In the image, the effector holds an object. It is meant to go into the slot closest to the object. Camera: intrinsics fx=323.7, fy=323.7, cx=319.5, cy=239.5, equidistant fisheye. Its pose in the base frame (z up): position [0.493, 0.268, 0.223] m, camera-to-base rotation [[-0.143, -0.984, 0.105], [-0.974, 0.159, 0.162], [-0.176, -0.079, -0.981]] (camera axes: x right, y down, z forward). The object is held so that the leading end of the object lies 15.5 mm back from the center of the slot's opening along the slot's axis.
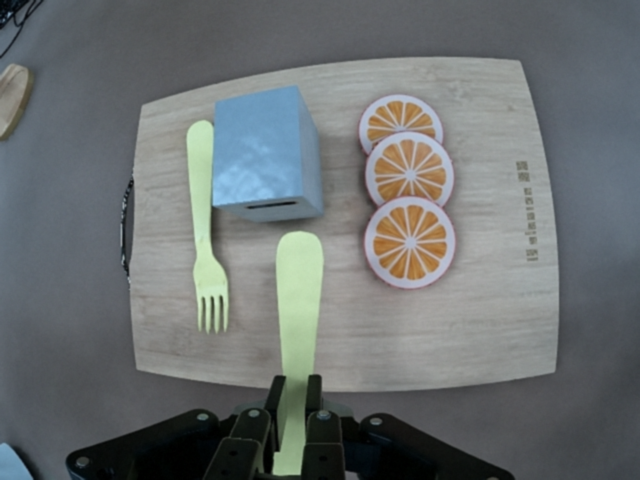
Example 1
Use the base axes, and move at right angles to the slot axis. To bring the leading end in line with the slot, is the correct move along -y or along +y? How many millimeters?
+y, 15.9 mm

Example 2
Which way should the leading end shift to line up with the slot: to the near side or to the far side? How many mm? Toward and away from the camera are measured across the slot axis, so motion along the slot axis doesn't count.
Unclear from this view: probably between 8.0 mm to the far side and 19.0 mm to the far side. A closer look or another angle would help.

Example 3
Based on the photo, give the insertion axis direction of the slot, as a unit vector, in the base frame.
[1.00, -0.08, 0.00]

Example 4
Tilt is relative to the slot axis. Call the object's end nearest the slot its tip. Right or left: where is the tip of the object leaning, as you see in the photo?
right

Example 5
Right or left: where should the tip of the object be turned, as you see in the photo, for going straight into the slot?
left

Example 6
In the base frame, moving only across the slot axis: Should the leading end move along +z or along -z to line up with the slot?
-z

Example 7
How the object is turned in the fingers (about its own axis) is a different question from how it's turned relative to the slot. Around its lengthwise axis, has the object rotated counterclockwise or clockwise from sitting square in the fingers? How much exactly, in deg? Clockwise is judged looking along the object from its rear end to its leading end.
0 degrees

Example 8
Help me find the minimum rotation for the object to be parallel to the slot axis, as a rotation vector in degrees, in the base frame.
[0, 0, 3]

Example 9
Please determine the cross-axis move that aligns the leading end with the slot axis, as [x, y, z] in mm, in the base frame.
[1.3, 15.9, -6.5]

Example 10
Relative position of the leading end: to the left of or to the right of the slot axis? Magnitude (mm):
right, 13.5 mm

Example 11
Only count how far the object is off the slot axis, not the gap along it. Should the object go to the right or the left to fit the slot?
It should go to the left.

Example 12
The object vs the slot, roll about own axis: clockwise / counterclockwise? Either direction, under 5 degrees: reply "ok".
clockwise

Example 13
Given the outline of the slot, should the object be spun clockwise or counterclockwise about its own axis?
counterclockwise

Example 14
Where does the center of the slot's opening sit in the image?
(271, 205)

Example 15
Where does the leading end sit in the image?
(299, 230)

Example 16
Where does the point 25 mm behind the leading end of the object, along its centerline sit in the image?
(299, 283)

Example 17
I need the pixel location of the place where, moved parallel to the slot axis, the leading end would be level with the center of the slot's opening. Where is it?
(297, 199)

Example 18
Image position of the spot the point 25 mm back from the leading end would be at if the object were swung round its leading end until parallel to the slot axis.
(302, 283)
